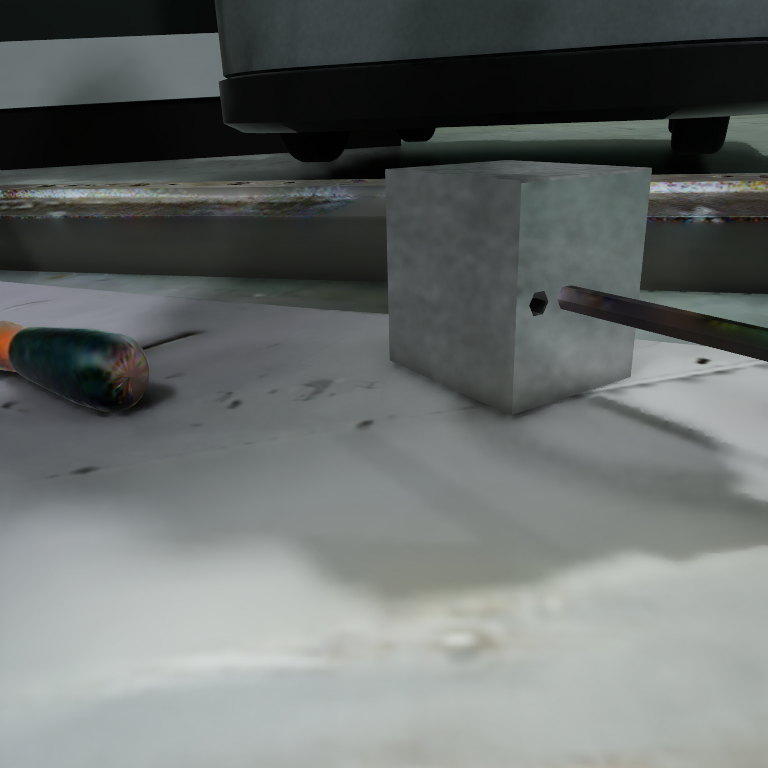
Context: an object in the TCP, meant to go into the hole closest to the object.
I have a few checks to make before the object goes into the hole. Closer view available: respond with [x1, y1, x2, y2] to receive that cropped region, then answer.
[460, 200, 690, 430]
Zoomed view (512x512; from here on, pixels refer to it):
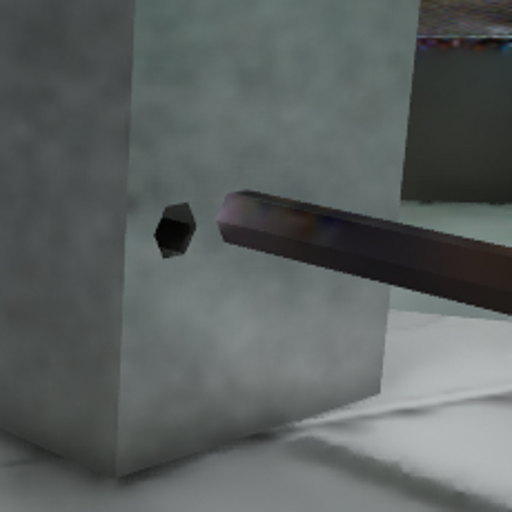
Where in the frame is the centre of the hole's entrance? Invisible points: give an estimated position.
[175, 230]
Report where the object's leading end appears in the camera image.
[234, 215]
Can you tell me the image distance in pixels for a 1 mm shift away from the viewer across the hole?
6.7
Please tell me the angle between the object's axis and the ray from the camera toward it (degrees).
49.5
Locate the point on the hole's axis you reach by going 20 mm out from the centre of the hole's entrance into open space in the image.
[331, 272]
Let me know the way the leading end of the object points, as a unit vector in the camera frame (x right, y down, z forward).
[-0.56, -0.27, 0.78]
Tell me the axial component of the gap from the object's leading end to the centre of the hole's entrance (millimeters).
8.3
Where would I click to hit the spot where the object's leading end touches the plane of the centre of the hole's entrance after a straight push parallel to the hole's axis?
[173, 200]
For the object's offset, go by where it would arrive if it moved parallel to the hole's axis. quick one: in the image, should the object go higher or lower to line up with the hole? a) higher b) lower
b
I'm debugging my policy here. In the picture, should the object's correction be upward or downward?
Downward
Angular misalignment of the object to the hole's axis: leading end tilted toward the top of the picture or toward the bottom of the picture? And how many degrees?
0.4 degrees down
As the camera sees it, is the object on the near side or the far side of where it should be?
the near side
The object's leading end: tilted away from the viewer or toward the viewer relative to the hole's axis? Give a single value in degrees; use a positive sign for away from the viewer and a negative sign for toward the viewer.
-0.2
